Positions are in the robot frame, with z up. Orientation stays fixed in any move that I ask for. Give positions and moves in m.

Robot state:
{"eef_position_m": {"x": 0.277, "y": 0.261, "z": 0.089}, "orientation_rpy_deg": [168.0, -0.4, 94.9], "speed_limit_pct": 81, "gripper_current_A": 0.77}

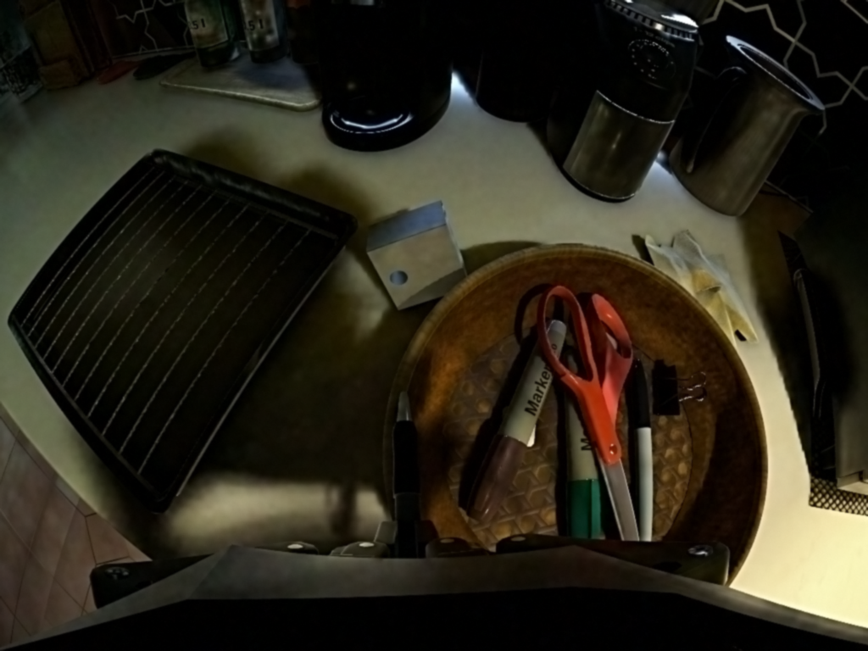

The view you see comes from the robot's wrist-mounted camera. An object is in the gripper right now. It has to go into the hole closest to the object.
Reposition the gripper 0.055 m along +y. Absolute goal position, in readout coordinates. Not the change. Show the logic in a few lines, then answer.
Now at {"x": 0.277, "y": 0.261, "z": 0.089}
Move by {"x": 0.000, "y": 0.055, "z": 0.000}
x: 0.277 + 0.000 = 0.277
y: 0.261 + 0.055 = 0.316
z: 0.089 + 0.000 = 0.089
=> {"x": 0.277, "y": 0.316, "z": 0.089}

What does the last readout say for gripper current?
0.77 A
